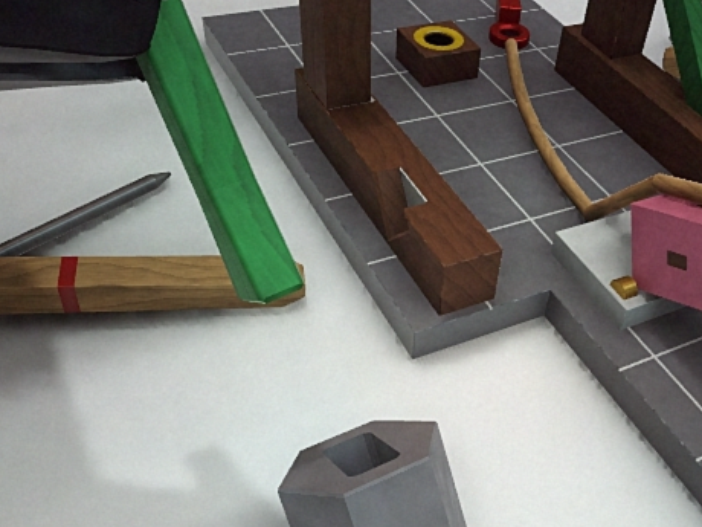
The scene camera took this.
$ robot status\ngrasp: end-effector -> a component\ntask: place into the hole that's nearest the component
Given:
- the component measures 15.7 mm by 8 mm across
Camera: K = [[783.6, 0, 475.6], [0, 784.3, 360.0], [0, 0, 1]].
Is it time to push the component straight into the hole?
Not yet. Tilt the component's rear end 5° right, pivoting on its leading end. Roll it 3° clockwise, as seen from its rear end. Shift the component 6 mm right. Then guide it straight in.
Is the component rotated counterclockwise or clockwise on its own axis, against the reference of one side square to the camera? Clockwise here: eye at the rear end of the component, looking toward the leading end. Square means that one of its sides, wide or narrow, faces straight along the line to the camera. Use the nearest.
Counterclockwise
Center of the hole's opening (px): [360, 453]
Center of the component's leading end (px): [272, 295]
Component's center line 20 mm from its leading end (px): [222, 178]
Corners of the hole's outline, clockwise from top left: [320, 451], [368, 431], [403, 455], [350, 478]
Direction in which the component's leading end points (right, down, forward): [0.33, 0.90, 0.28]
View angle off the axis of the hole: 69°
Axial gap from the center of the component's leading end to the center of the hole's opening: 32 mm
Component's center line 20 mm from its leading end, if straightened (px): [232, 175]
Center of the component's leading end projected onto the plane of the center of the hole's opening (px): [329, 465]
